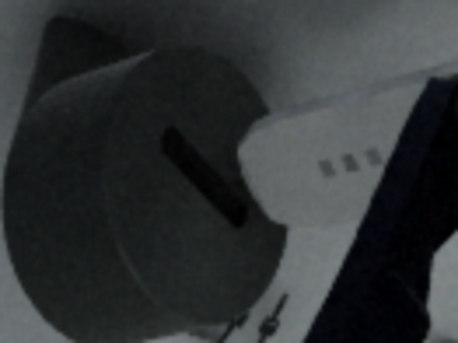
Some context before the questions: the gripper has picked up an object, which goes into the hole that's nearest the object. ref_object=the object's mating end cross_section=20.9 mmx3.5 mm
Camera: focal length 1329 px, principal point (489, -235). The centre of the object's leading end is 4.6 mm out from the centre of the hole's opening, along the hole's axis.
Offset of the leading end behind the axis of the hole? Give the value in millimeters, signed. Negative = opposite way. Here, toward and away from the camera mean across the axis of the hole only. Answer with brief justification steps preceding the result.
Leading end at (249, 182), hole at (205, 178)
Gap along the axis ≈ 4.6 mm
Pushed straight in, it lands at (227, 188)
Its miss has a component of 19.5 px away from the viewer
Scale that way ≈ 4.1 px/mm
Offset = 19.5 / 4.1 = 4.8 mm
=> +4.8

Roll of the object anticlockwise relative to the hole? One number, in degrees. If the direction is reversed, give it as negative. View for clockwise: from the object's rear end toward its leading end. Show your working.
Across its leading end, its midline runs from (233, 150) to (264, 214)
Matched to the hole, that would run from (228, 159) to (269, 205)
So it's rolled about 20° clockwise
=> -20
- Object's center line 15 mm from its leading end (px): (323, 165)
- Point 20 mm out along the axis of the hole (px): (304, 150)
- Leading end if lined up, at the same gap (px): (227, 172)
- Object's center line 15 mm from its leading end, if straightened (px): (323, 162)
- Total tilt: 2°
